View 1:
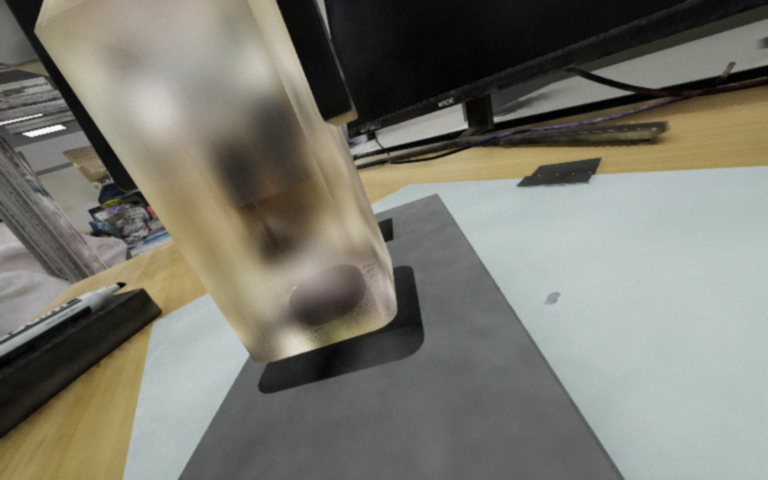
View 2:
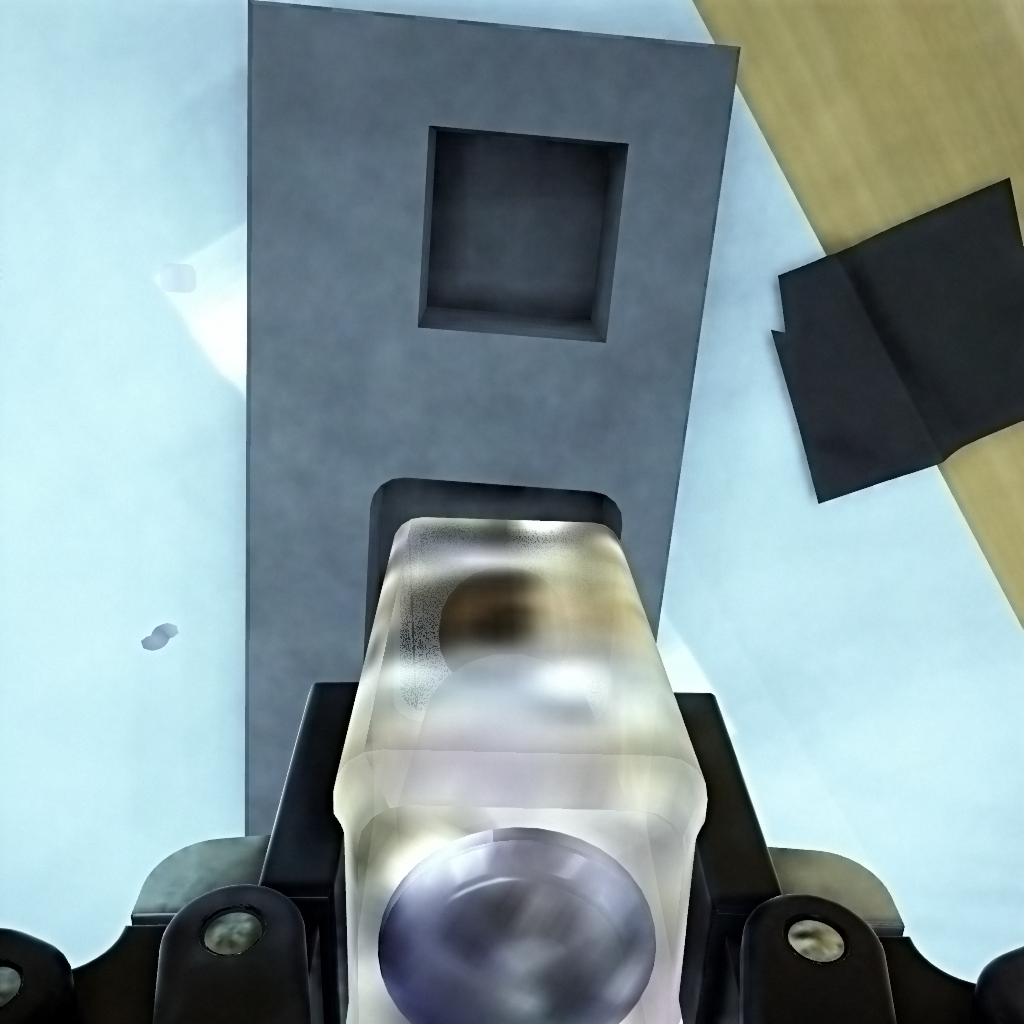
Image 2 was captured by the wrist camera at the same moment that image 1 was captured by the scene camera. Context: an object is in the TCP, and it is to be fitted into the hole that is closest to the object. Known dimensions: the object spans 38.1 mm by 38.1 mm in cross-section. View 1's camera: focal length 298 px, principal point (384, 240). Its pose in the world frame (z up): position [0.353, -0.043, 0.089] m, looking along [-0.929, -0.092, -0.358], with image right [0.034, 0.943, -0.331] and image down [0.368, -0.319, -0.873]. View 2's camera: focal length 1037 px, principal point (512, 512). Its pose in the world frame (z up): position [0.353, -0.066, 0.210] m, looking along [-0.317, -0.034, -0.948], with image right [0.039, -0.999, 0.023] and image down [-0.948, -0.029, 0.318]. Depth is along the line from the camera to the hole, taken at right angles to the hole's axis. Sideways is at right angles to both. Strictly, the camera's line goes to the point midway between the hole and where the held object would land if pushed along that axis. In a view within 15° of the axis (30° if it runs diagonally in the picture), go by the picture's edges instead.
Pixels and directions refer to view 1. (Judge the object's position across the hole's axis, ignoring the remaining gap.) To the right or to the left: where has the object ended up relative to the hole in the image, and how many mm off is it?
To the left, 1.7 mm

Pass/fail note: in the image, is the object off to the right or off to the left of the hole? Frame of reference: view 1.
Off to the left

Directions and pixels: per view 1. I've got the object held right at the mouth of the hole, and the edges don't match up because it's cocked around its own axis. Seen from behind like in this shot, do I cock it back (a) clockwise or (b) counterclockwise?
a

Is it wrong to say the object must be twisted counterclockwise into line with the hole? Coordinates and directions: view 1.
Yes

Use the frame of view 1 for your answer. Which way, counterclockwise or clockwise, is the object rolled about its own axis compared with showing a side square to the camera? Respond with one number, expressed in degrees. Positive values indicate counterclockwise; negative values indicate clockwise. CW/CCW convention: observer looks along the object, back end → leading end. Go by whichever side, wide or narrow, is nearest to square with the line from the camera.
-21

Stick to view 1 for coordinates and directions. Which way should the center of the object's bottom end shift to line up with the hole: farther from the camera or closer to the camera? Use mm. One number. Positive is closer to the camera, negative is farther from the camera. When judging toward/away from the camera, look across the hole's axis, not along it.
2.4
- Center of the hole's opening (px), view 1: (346, 317)
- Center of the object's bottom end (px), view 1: (333, 303)
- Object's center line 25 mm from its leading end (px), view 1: (296, 227)
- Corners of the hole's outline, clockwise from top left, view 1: (299, 296), (411, 262), (427, 352), (250, 398)
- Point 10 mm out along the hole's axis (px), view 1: (333, 289)
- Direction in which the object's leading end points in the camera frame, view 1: [0.33, 0.87, 0.36]
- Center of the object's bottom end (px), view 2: (503, 622)
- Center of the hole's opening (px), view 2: (489, 601)
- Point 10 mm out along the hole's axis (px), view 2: (489, 625)
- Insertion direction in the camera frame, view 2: [-0.02, -0.32, 0.95]
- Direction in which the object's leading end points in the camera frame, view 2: [-0.02, -0.32, 0.95]
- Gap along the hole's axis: 4.8 mm
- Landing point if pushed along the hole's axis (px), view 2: (503, 611)
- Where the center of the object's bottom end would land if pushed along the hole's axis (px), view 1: (339, 316)
